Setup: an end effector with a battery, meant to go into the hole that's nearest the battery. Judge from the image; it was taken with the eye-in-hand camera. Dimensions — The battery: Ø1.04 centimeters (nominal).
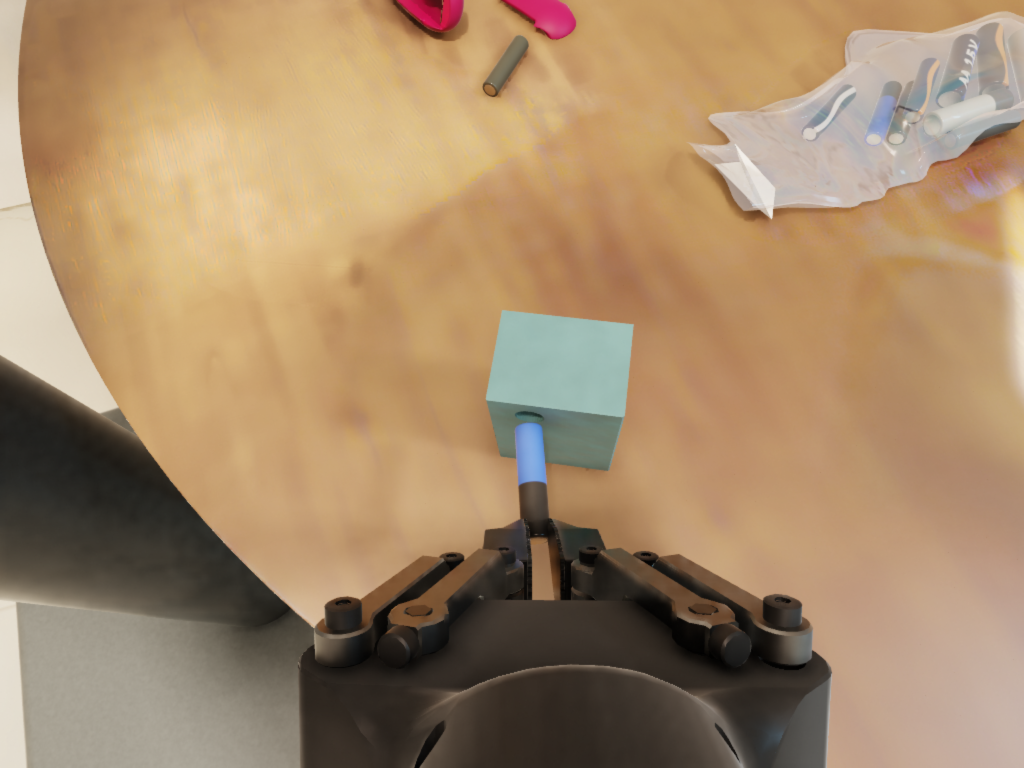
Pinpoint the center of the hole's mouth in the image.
(529, 416)
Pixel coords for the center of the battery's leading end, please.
(528, 425)
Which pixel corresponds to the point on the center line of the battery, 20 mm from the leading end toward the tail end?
(531, 475)
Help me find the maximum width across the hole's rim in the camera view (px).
30 px
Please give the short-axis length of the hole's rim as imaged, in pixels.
10 px
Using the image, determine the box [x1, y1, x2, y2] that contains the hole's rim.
[514, 411, 544, 422]
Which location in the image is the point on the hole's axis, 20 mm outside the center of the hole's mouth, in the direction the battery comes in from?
(521, 467)
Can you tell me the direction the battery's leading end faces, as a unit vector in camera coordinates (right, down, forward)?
[-0.05, -0.87, 0.49]
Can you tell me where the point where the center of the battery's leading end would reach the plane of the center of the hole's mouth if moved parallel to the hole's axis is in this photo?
(529, 417)
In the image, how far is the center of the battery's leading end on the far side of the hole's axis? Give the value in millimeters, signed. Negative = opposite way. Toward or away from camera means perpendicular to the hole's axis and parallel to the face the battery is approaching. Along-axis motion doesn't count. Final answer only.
0.3
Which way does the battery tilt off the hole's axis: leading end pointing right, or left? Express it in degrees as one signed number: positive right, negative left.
-12
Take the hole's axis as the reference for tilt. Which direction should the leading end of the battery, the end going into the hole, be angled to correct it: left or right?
right
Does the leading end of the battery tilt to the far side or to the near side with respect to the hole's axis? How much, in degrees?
Far side, 7 degrees
